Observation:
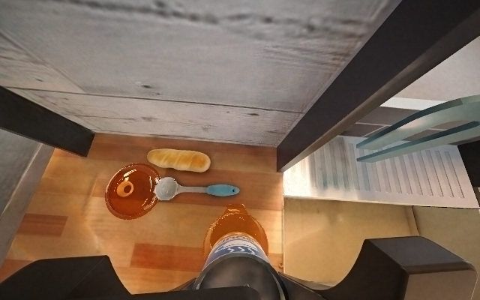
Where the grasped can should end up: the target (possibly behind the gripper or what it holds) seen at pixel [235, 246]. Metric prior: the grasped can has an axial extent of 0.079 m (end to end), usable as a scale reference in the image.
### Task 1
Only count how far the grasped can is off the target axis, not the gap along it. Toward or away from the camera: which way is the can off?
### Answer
Away from the camera
